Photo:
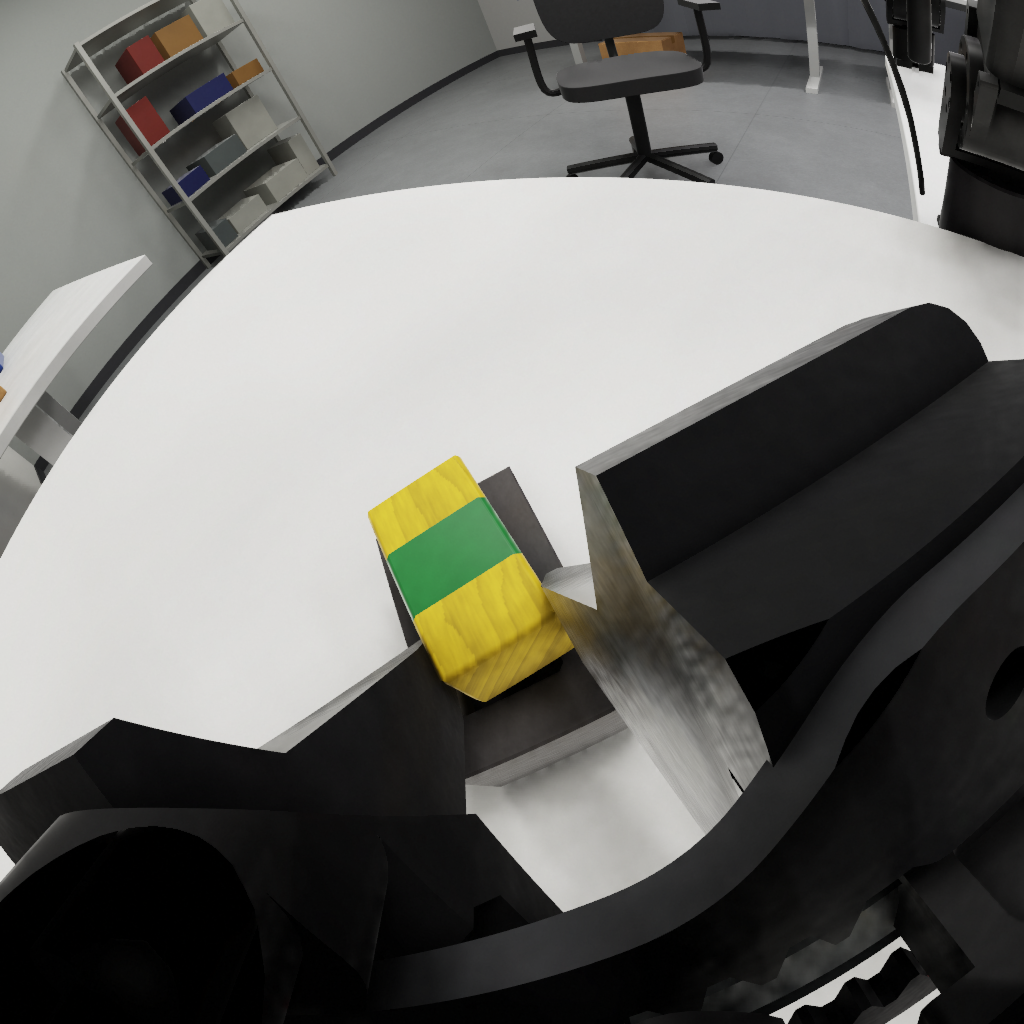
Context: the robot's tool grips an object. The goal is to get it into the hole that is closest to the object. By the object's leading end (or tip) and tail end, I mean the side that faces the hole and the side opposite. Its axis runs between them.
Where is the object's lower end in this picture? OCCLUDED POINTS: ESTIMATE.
(484, 595)
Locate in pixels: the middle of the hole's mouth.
(475, 605)
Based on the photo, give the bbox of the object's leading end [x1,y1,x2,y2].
[405, 499, 581, 706]
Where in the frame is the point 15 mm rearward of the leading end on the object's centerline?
(460, 568)
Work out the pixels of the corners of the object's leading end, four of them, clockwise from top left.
(405, 552), (487, 499), (581, 645), (481, 706)
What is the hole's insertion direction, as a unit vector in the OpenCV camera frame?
[0.30, 0.49, 0.82]
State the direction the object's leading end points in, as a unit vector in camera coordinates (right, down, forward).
[0.29, 0.50, 0.82]
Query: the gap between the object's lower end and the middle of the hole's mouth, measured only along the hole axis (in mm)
1.2 mm
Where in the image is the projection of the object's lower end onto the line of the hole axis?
(473, 603)
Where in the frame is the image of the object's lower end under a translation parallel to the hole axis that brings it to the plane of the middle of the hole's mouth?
(486, 597)
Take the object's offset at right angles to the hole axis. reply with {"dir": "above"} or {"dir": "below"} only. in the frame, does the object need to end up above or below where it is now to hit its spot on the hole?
{"dir": "below"}
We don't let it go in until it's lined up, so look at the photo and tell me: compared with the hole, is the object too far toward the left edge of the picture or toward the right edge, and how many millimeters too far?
Toward the right edge, 2.6 mm
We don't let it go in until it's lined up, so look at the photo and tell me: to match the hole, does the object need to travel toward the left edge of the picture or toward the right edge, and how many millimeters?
Toward the left edge, 2.6 mm
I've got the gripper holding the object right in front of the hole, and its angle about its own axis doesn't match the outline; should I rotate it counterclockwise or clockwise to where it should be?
Rotate it 6° clockwise.
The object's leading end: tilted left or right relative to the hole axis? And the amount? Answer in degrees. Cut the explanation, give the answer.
Left, 1°
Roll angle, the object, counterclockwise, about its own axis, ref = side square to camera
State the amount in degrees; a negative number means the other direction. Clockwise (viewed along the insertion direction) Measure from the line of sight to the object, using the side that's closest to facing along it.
-12
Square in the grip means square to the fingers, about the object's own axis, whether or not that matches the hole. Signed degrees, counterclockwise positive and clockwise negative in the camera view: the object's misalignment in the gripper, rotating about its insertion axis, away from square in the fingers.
6°
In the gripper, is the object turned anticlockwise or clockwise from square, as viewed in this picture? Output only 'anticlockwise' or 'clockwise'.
anticlockwise
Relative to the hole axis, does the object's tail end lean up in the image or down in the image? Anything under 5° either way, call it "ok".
ok
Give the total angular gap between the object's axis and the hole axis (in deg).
1°
